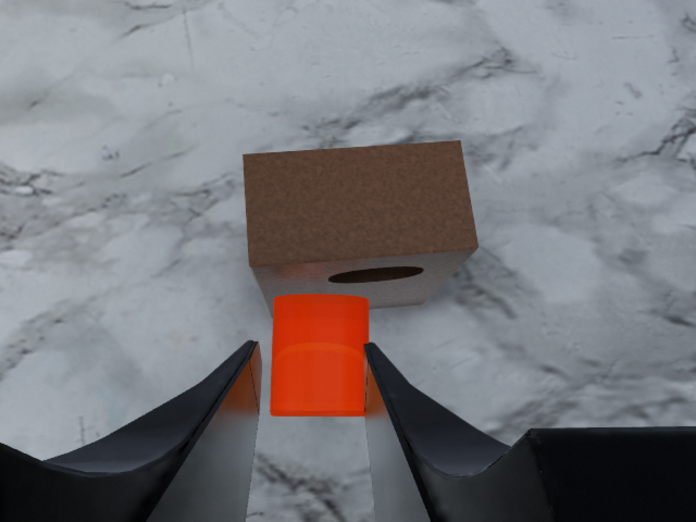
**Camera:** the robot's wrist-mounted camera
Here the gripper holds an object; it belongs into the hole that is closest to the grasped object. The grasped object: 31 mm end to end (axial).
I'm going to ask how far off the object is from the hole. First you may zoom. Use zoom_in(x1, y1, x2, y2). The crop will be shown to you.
zoom_in(170, 102, 590, 522)
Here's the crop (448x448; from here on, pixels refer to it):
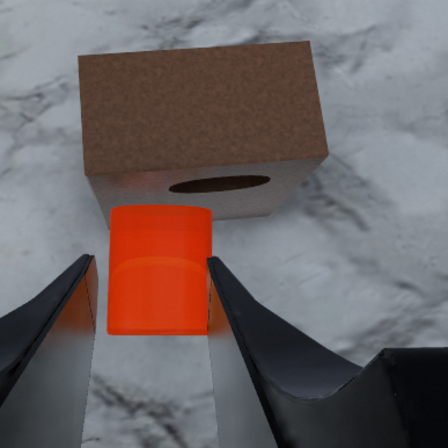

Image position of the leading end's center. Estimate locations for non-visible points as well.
[161, 210]

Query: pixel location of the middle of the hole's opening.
[219, 184]

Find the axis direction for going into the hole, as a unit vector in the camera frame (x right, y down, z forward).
[-0.10, -0.96, 0.26]

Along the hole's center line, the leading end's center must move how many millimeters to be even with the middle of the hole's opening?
6.5 mm

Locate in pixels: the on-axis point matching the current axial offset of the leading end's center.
[222, 208]

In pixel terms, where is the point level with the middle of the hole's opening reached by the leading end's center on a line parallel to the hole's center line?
[159, 185]

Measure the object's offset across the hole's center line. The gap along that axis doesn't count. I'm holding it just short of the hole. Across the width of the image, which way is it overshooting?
To the left.

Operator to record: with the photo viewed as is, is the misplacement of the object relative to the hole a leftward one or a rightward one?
Leftward

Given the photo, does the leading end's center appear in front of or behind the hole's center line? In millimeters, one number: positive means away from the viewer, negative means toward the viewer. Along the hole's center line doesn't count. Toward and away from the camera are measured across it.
-5.6

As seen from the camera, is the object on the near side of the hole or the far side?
near

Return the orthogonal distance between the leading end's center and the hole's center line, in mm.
16.8
